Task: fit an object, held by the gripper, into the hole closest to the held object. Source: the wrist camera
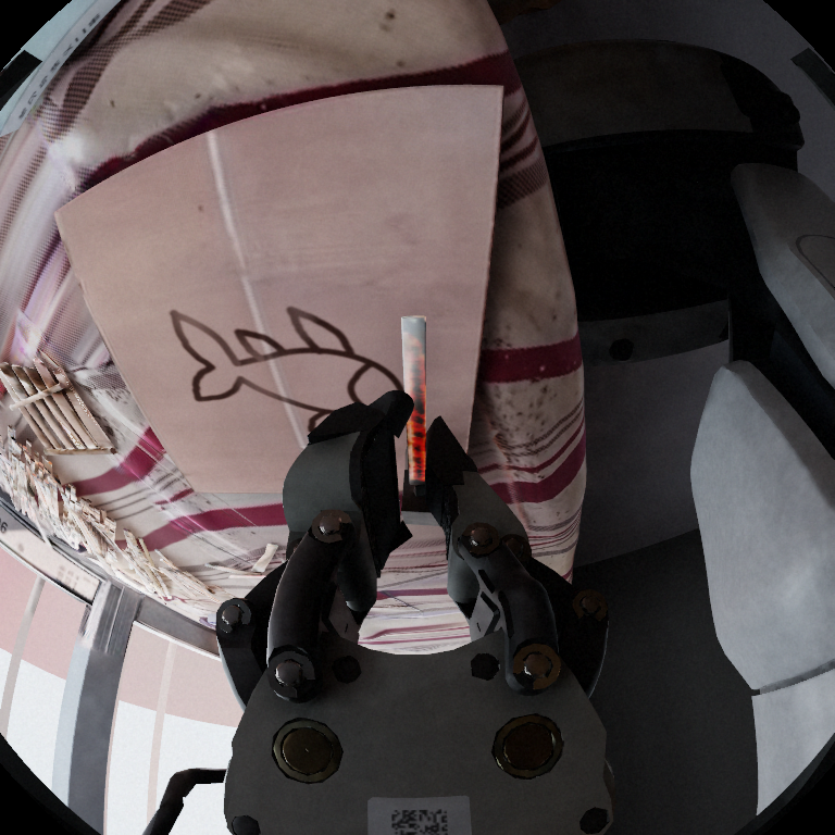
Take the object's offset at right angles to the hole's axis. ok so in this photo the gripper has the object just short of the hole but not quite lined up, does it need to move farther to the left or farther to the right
farther to the right
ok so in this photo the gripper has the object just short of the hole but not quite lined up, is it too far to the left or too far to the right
too far to the left
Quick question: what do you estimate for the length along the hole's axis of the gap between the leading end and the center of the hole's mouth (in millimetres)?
1.5 mm
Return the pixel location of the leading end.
(417, 483)
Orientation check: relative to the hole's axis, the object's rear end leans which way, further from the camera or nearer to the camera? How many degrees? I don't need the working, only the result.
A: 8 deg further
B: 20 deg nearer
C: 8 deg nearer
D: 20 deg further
D
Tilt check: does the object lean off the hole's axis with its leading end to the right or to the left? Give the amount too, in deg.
left, 1 deg
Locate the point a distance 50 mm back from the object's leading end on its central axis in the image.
(414, 381)
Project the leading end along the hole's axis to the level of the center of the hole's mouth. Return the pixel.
(417, 485)
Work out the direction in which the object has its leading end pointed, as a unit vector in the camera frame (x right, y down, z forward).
[0.02, 0.74, 0.68]
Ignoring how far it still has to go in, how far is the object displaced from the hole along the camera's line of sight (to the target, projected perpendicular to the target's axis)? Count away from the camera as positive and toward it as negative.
+2.4 mm
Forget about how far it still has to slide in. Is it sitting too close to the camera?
No
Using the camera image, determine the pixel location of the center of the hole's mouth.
(426, 490)
